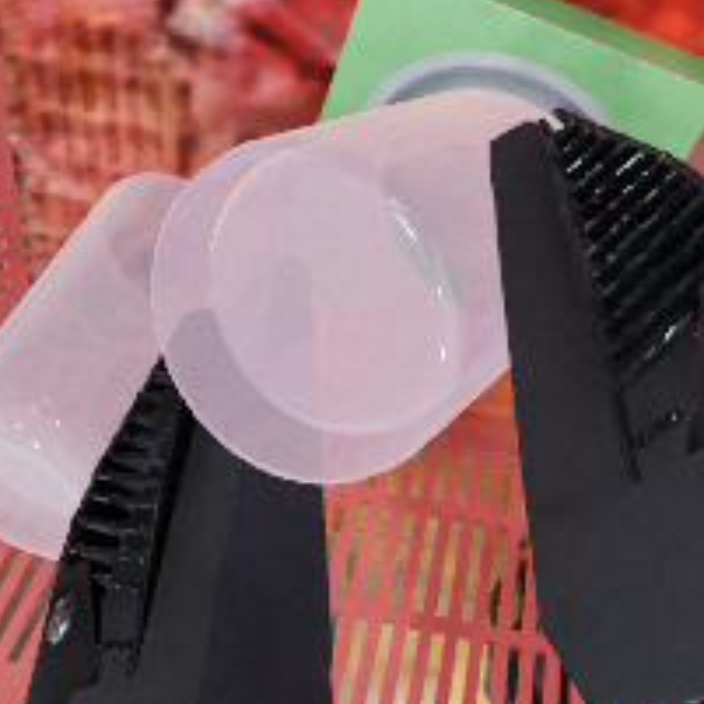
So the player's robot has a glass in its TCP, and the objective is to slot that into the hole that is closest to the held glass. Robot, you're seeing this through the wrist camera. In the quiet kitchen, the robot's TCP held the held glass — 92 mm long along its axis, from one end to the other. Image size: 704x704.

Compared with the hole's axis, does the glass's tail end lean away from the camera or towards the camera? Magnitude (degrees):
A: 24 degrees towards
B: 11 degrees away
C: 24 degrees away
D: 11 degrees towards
A
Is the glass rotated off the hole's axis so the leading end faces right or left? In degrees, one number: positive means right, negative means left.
17
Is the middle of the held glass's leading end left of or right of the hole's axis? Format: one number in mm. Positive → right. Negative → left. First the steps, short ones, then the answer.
Leading end at (487, 204), hole at (490, 167)
Gap along the axis ≈ 16.8 mm
Pushed straight in, it lands at (493, 167)
Its miss has a component of 2.8 px right
Scale that way ≈ 3.58 px/mm
Offset = 2.8 / 3.58 = 0.8 mm
So: 0.8
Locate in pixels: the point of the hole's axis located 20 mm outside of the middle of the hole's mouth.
(483, 211)
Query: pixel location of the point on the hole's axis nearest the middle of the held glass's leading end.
(484, 203)
